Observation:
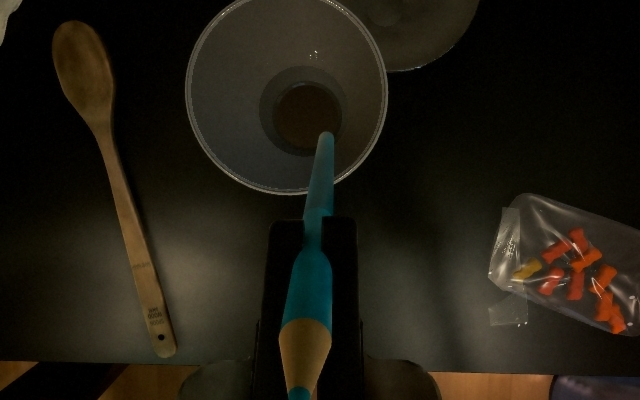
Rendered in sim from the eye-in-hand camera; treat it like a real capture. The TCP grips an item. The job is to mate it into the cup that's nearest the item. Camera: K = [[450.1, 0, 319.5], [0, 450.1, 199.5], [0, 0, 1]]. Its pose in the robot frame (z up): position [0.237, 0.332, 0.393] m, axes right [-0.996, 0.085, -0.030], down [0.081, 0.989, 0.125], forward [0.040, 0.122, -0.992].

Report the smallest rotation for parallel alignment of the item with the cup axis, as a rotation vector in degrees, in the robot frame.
[10, -1, 0]
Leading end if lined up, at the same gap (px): [284, 93]
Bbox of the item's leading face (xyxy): [318, 131, 334, 146]
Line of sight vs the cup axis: 9°
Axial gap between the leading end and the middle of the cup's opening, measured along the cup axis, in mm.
Hard to tell when looking along the axis: about 0 to 22 mm. A look from the side would help.
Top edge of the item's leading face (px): [326, 131]
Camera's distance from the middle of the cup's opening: 22.2 cm
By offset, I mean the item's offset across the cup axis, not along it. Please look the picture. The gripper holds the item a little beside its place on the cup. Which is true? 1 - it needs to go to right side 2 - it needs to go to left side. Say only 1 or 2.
2
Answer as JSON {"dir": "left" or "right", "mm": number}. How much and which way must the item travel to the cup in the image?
{"dir": "left", "mm": 20}
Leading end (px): [326, 138]
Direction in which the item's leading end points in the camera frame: [0.03, -0.30, 0.95]
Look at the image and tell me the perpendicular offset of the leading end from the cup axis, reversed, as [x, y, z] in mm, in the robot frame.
[17.8, -22.9, 0.0]
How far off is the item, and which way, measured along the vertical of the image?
21 mm toward the bottom
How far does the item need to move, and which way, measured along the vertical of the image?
21 mm toward the top
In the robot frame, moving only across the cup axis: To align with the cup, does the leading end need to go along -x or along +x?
+x
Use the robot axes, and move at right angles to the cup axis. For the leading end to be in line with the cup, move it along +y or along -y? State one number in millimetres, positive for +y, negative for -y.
-23
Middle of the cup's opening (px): [285, 94]
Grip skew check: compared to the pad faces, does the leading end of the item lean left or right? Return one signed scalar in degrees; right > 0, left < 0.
0
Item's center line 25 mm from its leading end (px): [325, 149]
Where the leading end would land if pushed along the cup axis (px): [326, 138]
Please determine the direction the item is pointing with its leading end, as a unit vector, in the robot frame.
[-0.02, -0.18, -0.98]
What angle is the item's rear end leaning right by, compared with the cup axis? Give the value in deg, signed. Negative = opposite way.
0
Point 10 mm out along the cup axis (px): [283, 91]
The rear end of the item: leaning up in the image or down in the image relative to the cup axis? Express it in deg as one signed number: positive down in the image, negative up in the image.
10
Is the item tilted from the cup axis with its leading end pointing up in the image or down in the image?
Up
